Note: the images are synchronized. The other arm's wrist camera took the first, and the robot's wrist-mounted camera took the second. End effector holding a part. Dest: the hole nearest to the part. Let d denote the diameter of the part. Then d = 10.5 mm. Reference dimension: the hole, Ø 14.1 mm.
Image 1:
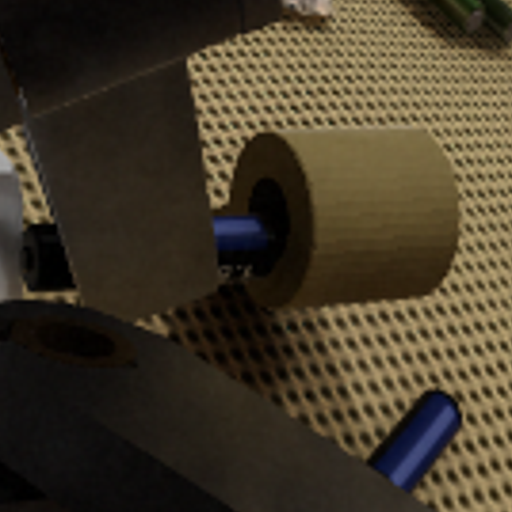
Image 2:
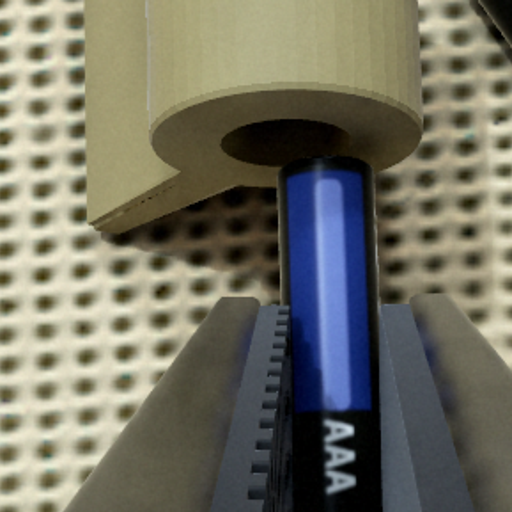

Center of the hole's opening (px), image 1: (267, 220)
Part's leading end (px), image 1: (262, 247)
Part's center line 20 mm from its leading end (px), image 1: (160, 252)
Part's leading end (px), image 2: (325, 168)
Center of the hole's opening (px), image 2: (286, 144)
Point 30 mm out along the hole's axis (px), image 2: (295, 422)
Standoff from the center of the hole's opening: 2.1 mm
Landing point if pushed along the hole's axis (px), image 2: (324, 149)
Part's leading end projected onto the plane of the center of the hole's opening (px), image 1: (273, 246)
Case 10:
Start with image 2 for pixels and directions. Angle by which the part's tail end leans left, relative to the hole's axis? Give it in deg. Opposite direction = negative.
-0.1
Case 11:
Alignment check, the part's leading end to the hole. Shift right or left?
Left
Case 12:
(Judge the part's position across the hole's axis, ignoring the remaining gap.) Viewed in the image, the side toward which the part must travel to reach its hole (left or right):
Left
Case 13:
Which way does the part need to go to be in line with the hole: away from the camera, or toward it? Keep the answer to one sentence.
It needs to go toward the camera.
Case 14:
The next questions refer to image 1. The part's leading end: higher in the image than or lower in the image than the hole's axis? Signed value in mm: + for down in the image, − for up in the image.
+4.3
